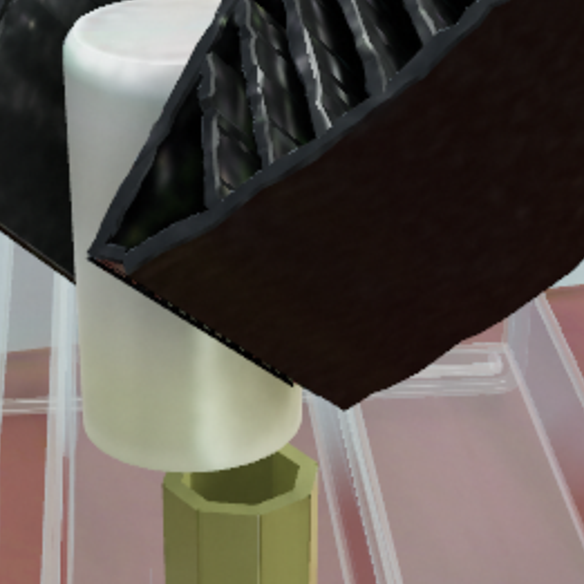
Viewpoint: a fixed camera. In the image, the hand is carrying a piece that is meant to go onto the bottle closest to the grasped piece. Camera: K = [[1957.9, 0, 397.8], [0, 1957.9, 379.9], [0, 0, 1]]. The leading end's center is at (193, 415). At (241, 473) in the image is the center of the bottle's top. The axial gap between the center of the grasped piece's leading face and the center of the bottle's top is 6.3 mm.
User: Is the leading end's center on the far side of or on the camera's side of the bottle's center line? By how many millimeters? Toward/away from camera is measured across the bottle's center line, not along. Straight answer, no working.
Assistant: Camera's side, 2 mm
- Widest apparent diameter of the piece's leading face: 218 px
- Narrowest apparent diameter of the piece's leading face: 108 px
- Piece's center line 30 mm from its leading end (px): (181, 28)
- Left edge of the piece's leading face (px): (83, 418)
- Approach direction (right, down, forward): [-0.03, 0.88, 0.48]
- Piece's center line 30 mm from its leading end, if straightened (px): (185, 28)
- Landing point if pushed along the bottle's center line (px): (194, 488)
